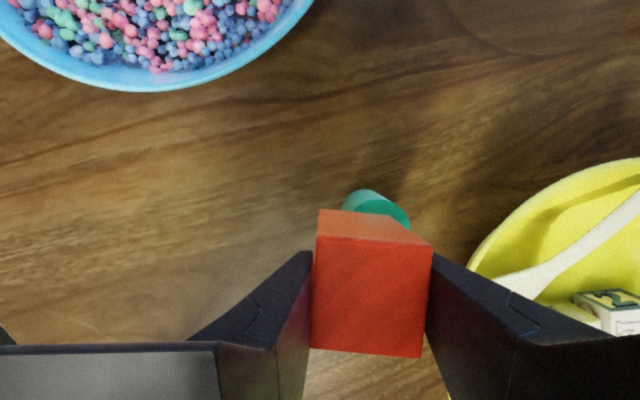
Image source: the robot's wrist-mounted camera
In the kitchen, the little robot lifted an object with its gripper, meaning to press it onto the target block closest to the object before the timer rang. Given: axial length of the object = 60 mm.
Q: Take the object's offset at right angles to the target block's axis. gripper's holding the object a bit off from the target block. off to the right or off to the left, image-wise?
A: to the left
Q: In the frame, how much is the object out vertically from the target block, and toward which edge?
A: 4.5 mm, toward the bottom edge
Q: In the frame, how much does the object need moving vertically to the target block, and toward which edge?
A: 4.5 mm, toward the top edge
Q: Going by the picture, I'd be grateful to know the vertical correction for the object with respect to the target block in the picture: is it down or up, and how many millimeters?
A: Up, 4.5 mm
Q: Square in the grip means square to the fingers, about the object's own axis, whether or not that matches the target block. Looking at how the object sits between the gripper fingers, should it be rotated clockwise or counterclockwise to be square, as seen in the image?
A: Counterclockwise
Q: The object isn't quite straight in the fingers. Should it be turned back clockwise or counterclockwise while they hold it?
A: It should be turned back counterclockwise, 6 degrees.
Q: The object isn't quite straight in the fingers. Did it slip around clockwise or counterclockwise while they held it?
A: It slipped around clockwise, 6 degrees.
